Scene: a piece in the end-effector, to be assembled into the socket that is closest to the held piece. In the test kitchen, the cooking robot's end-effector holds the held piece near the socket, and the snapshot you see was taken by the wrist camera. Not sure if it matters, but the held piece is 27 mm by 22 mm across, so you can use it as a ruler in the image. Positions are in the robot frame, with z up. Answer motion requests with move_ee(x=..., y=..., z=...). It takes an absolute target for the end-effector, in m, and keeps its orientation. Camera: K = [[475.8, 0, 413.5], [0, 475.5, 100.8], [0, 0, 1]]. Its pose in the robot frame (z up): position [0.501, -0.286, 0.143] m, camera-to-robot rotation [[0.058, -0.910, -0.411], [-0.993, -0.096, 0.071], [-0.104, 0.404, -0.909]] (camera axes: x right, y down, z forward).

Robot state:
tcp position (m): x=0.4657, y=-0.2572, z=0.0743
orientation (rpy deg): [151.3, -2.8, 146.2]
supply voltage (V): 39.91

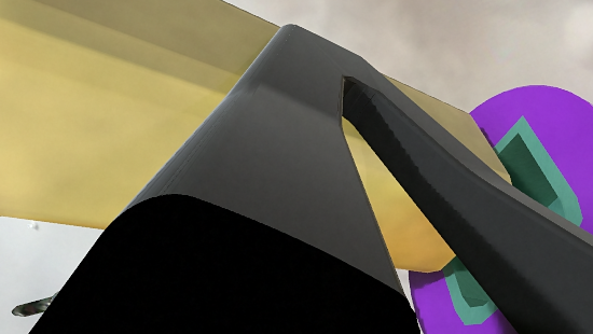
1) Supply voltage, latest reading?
39.91 V

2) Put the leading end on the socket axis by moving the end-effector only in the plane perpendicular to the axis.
move_ee(x=0.4673, y=-0.2621, z=0.0822)
